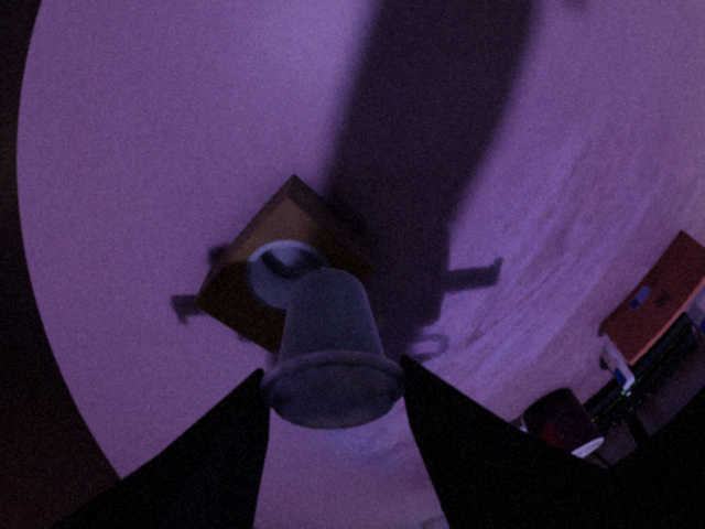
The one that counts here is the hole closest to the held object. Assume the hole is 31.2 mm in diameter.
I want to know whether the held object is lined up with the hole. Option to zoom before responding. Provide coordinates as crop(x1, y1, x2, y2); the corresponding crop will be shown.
crop(180, 150, 490, 460)
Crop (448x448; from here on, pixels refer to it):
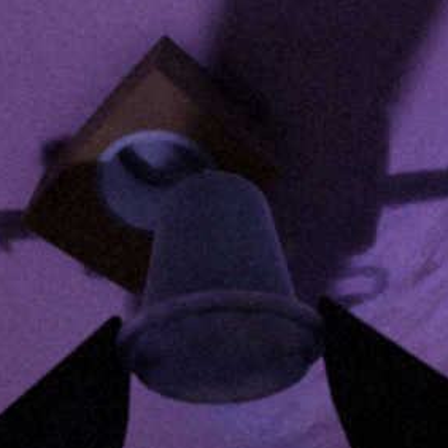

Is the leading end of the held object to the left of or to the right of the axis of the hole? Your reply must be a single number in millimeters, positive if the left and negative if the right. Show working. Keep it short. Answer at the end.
Leading end at (213, 208), hole at (157, 188)
Gap along the axis ≈ 17.4 mm
Pushed straight in, it lands at (212, 166)
Its miss has a component of 53.5 px to the right
Scale that way ≈ 3.72 px/mm
Offset = 53.5 / 3.72 = 14.4 mm
Final answer: -14.4

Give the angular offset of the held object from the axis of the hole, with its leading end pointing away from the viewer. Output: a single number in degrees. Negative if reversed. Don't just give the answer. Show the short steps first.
Leading end at (213, 208)
30 mm back along its center line: (220, 322)
If it were straight, that would be at (217, 312)
The difference has a component of 11.7 px away from the viewer
At about 3.25 px/mm, that's 11.7 / 3.25 = 3.6 mm
Its back end leans asin(3.6 / 30) = 7° that way, so its leading end points toward the viewer
Final answer: -7

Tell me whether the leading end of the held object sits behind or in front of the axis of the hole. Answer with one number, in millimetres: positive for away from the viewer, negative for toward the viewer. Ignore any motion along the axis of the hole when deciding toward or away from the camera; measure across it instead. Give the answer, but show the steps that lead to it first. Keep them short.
Leading end at (213, 208), hole at (157, 188)
Gap along the axis ≈ 17.4 mm
Pushed straight in, it lands at (212, 166)
Its miss has a component of 25.8 px toward the viewer
Scale that way ≈ 3.06 px/mm
Offset = 25.8 / 3.06 = 8.4 mm
Final answer: -8.4

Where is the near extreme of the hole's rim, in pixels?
(159, 139)

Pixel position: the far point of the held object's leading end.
(209, 242)

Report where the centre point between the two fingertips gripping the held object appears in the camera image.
(220, 320)

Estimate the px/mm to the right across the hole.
3.6

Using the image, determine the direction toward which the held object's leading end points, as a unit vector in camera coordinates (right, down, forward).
[-0.09, -0.65, 0.76]

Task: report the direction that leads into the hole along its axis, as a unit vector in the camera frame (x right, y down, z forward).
[-0.08, -0.55, 0.83]

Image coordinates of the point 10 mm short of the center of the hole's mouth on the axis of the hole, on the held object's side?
(154, 212)
